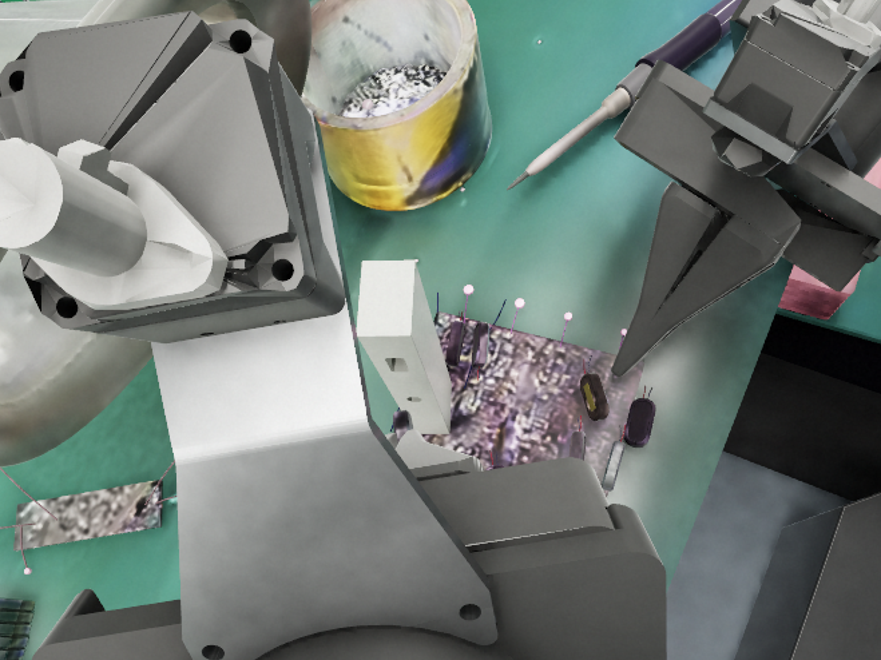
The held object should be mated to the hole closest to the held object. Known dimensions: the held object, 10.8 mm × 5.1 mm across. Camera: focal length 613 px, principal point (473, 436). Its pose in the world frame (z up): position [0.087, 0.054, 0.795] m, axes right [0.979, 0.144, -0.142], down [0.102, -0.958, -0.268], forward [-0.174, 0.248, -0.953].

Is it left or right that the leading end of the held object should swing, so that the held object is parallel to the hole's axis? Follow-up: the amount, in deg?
10 degrees right
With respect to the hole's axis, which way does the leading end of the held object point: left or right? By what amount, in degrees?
10 degrees left
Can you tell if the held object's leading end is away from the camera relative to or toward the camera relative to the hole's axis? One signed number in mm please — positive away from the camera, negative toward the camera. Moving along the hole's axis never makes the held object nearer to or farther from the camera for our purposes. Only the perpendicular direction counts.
7.9
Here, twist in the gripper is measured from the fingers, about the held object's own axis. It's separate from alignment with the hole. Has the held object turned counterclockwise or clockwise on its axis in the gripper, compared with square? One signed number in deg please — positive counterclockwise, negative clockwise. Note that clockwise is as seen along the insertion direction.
0
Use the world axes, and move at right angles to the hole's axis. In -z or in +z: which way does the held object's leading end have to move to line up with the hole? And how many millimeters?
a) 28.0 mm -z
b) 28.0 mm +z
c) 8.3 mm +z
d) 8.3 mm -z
c
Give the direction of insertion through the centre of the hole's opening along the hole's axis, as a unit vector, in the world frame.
[-0.12, 0.99, 0.00]
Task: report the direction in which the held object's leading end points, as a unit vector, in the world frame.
[-0.29, 0.96, 0.02]
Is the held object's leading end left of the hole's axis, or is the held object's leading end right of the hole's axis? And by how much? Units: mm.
2.3 mm right
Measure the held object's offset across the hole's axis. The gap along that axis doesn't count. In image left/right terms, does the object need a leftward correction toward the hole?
Yes
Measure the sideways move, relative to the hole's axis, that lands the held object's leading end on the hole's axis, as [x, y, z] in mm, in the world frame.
[0.0, 0.0, 8.3]
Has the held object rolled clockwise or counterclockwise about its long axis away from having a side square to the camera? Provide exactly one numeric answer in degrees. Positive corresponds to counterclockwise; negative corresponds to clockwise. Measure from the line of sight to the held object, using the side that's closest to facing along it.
8
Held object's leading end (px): (401, 411)
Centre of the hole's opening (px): (397, 365)
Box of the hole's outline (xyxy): [384, 357, 410, 372]
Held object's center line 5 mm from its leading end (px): (403, 425)
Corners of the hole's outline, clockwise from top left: (384, 358), (403, 357), (410, 371), (391, 372)
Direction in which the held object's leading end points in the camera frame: [-0.15, -0.95, 0.27]
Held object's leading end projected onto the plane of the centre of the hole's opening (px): (404, 374)
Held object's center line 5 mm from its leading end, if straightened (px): (401, 426)
